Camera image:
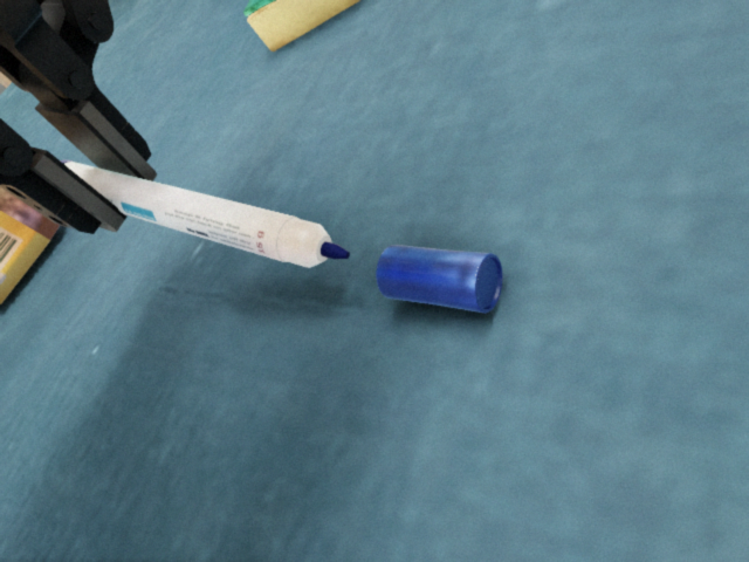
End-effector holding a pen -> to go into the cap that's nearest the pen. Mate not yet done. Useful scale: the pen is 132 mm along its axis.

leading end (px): (347, 255)
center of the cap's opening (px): (392, 271)
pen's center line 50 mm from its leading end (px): (217, 219)
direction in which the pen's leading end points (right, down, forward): [0.87, 0.25, -0.42]
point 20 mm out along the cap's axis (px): (340, 265)

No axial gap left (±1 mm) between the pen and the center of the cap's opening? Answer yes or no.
no
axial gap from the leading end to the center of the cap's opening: 0.0113 m
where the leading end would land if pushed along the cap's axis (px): (378, 258)

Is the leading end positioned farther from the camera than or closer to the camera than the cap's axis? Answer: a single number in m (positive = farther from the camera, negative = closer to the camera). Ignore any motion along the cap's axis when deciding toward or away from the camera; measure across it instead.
-0.0067

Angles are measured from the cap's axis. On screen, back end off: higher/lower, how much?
Higher, 8°

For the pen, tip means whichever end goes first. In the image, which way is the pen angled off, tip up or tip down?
Tip down

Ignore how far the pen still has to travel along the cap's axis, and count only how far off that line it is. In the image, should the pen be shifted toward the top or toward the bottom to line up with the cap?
Toward the bottom

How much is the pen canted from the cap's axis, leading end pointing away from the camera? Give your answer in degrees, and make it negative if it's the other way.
+14
